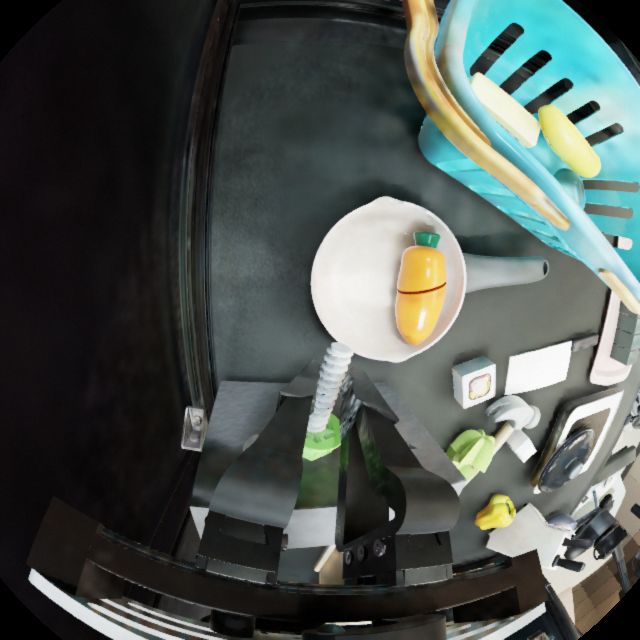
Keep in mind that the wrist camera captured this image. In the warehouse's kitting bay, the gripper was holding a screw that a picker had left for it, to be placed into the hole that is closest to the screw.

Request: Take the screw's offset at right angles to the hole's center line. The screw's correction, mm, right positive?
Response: -18.5 mm
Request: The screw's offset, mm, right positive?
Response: 18.5 mm
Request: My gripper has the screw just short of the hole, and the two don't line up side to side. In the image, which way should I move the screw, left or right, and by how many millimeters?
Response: Left, 18.5 mm
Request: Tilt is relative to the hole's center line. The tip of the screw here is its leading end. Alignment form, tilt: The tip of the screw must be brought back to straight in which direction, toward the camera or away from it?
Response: The tip must be brought back 7° toward the camera.
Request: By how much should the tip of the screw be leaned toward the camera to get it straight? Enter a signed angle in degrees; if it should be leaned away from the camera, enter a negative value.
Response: 7°
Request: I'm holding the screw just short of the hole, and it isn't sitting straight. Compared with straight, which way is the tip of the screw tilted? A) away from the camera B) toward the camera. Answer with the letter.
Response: A
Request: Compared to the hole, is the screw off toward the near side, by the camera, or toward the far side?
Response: Toward the near side, 4.8 mm.
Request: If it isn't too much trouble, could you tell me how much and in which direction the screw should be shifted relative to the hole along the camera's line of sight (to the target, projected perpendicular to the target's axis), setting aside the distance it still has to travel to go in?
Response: 4.8 mm away from the camera
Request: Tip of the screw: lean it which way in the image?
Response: Right
